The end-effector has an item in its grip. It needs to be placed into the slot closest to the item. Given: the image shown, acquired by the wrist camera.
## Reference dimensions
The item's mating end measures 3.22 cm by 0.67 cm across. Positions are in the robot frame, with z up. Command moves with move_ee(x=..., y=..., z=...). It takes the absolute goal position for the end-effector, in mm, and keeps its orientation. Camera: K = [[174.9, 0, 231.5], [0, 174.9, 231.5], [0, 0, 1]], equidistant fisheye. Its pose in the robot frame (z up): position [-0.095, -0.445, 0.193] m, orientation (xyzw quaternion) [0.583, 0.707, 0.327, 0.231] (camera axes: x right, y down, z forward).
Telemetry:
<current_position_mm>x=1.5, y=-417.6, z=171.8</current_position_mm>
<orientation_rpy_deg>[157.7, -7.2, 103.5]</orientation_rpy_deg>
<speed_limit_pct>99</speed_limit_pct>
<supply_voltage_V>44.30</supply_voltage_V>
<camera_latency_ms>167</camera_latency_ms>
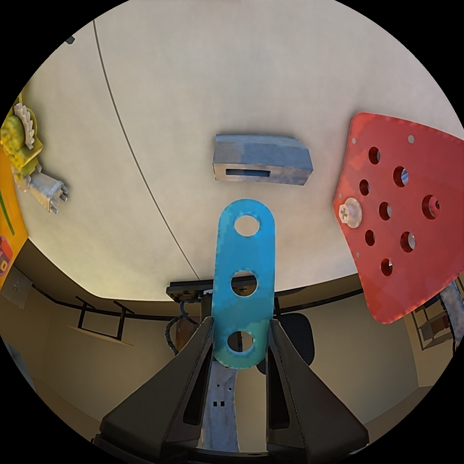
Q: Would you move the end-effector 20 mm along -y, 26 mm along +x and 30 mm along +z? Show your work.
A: Now at x=1.5, y=-417.6, z=171.8
Move by x=26.0, y=-20.0, z=30.0
x: 1.5 + 26.0 = 27.5
y: -417.6 - 20.0 = -437.6
z: 171.8 + 30.0 = 201.8
Final answer: move_ee(x=27.5, y=-437.6, z=201.8)
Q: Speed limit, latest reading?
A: 99%
